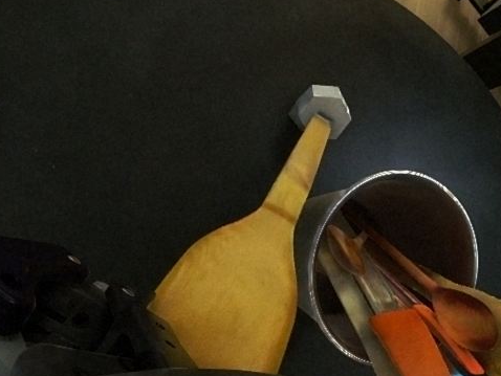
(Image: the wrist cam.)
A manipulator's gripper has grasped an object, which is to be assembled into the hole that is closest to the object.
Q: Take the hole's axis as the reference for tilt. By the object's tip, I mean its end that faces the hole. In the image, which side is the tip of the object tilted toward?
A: Right

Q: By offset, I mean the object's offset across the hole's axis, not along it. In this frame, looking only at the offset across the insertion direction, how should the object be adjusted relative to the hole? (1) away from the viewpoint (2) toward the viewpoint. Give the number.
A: 2

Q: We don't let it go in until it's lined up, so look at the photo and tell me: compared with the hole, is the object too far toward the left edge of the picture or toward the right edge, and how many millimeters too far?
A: Toward the left edge, 3 mm

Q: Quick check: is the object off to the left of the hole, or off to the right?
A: It's off to the left.

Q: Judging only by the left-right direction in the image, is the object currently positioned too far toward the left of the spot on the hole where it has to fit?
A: Yes

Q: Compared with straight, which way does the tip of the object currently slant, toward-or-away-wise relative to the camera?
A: Away from the camera
